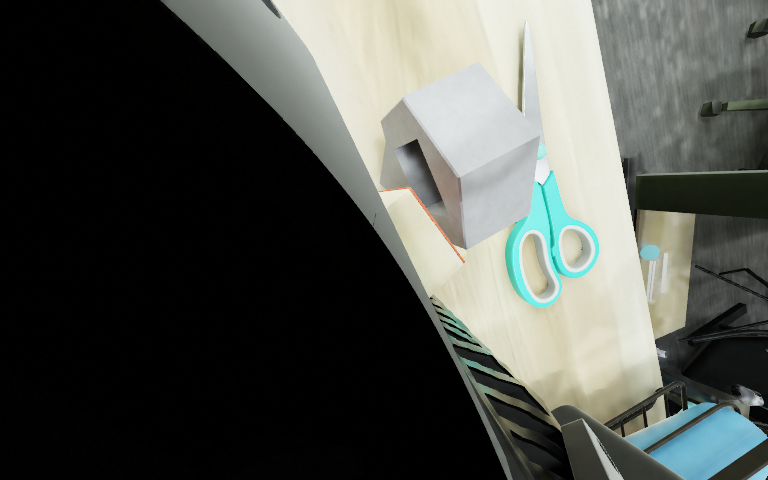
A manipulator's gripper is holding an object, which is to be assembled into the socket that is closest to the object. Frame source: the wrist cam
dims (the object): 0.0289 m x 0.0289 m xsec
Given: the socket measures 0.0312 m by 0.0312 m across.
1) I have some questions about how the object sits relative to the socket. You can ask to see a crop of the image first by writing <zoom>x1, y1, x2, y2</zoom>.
<zoom>340, 90, 660, 410</zoom>
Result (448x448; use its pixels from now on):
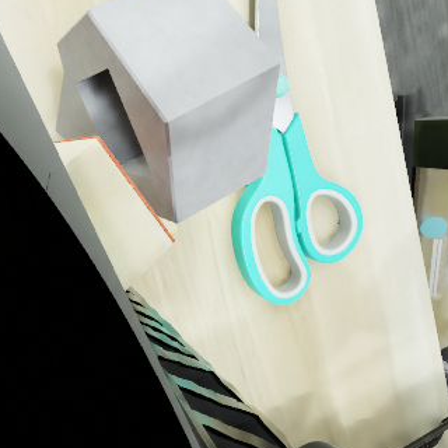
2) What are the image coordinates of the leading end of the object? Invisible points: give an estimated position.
(109, 186)
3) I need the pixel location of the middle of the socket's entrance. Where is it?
(111, 127)
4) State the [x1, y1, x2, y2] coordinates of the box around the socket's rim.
[75, 68, 154, 178]
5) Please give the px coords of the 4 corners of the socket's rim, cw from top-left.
(75, 83), (107, 68), (154, 178), (113, 170)
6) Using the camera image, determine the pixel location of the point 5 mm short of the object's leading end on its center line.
(94, 200)
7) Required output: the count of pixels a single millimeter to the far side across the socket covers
1.1
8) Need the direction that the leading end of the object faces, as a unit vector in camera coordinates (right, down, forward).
[0.73, -0.66, 0.16]
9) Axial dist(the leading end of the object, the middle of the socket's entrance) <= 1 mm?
no
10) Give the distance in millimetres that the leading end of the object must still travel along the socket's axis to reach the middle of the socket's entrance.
14.7 mm
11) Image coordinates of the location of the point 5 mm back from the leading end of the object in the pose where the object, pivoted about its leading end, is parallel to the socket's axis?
(91, 196)
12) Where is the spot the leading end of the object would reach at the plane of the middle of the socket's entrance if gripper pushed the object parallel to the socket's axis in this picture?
(161, 158)
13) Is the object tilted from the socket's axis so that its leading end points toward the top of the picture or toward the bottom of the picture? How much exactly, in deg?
up, 14 degrees
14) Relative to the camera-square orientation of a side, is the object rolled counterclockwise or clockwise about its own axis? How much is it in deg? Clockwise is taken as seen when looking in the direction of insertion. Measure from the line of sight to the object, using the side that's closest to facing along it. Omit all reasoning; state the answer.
clockwise, 20 degrees
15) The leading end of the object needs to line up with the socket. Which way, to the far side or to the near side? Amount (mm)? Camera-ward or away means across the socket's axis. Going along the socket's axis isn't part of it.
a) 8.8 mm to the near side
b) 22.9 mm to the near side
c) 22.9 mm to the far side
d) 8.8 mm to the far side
c
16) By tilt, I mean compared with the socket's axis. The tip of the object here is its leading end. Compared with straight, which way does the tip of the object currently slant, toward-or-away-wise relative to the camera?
Away from the camera
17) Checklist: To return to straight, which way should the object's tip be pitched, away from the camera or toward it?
The tip should be pitched 3° toward the camera.
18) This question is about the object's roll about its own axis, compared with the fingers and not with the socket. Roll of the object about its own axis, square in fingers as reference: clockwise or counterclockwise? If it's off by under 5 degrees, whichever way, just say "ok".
ok
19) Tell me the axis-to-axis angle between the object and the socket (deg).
14 degrees
